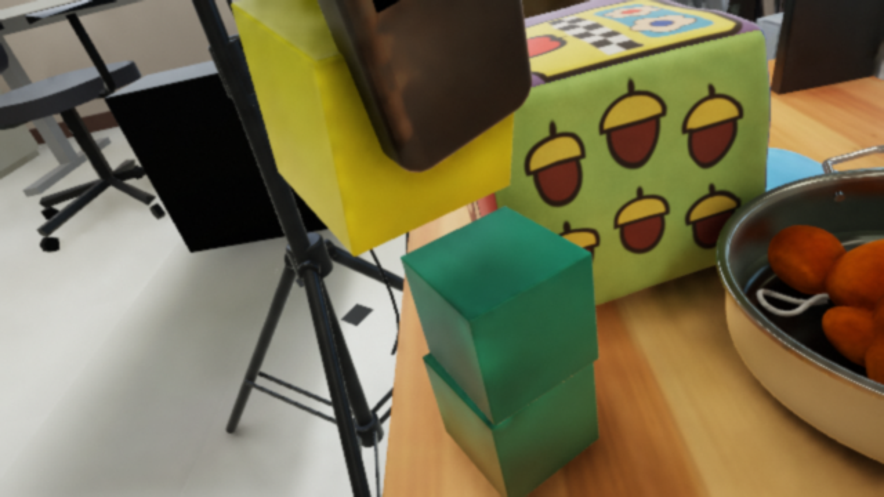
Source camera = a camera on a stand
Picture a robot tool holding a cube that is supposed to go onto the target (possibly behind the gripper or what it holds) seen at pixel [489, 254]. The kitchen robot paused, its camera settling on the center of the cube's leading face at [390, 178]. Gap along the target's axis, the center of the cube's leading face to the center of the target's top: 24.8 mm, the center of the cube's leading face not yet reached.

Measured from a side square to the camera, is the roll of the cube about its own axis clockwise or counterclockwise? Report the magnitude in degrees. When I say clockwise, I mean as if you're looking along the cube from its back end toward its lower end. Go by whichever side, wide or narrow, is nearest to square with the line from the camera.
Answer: counterclockwise, 27.0°

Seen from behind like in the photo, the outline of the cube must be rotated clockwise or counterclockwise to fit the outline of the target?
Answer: clockwise

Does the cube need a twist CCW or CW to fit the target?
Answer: It needs a 4.0° twist CW.

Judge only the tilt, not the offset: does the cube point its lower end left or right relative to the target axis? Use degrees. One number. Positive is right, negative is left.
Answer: -8.7

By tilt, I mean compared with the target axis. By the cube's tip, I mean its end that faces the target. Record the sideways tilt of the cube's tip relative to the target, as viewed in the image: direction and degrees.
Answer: Left, 8.7°

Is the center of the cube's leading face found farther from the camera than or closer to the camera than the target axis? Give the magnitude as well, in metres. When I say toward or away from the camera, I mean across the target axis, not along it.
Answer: closer, 0.0069 m

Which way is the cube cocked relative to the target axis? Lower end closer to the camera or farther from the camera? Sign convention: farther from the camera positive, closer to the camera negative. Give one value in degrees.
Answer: +9.4

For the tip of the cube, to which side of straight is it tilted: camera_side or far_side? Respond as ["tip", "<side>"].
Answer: ["tip", "far_side"]
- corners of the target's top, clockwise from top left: [398, 256], [505, 204], [593, 252], [469, 322]
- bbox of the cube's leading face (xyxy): [277, 121, 511, 257]
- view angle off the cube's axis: 57.0°
